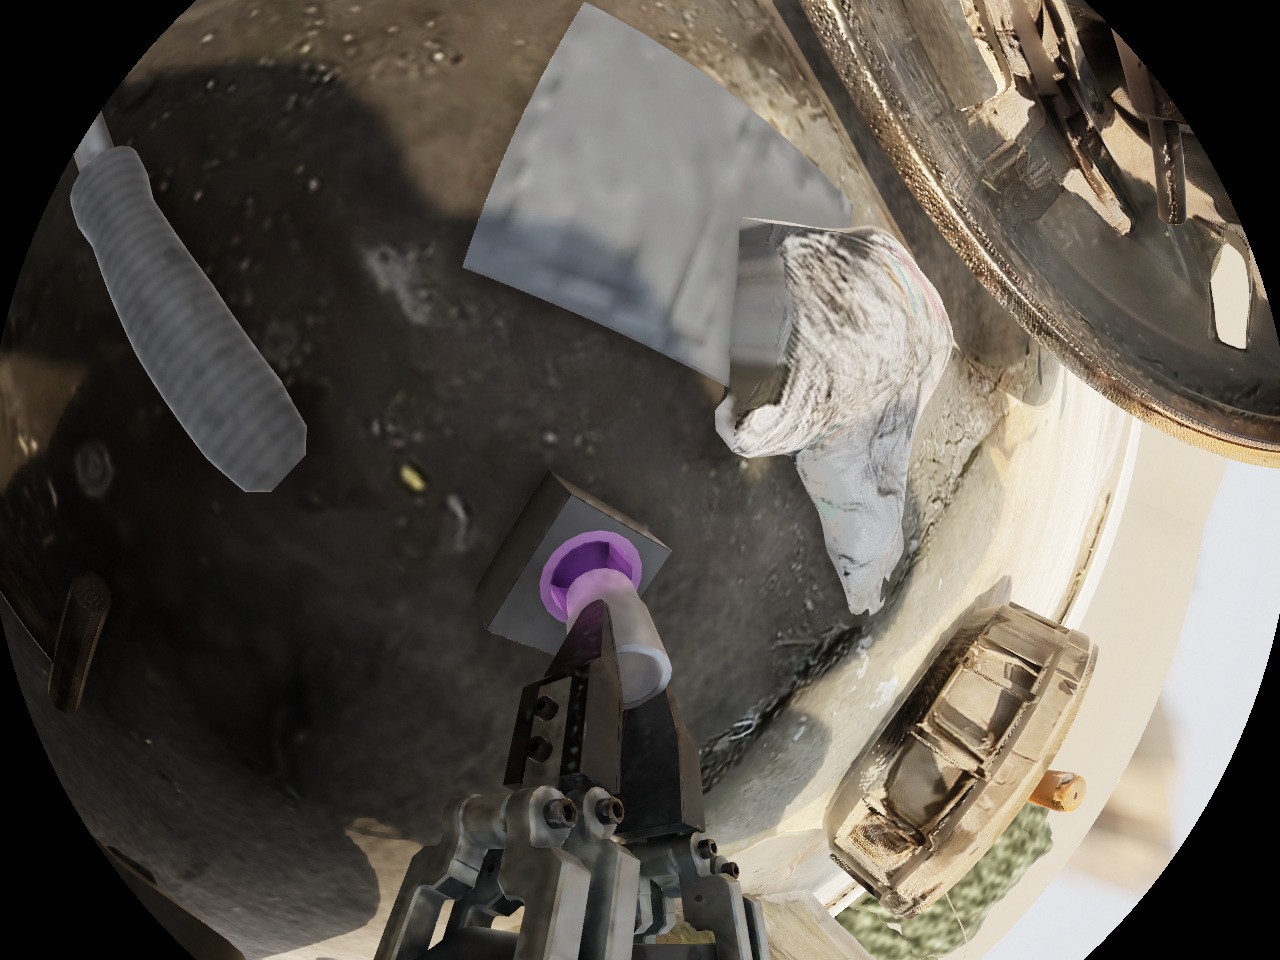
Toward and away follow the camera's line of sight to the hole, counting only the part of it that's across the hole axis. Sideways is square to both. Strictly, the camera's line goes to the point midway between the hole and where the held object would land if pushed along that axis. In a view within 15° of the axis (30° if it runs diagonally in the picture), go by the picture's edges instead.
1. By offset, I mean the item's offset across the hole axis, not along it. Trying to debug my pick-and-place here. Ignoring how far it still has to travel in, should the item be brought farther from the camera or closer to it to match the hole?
Closer

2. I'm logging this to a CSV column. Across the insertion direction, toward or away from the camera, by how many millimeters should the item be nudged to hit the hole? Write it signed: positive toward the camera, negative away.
2.8

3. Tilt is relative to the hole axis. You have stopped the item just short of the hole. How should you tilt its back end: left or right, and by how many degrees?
Right, 12°

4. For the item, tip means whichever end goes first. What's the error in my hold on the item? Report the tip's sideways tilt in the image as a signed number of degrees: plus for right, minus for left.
12°
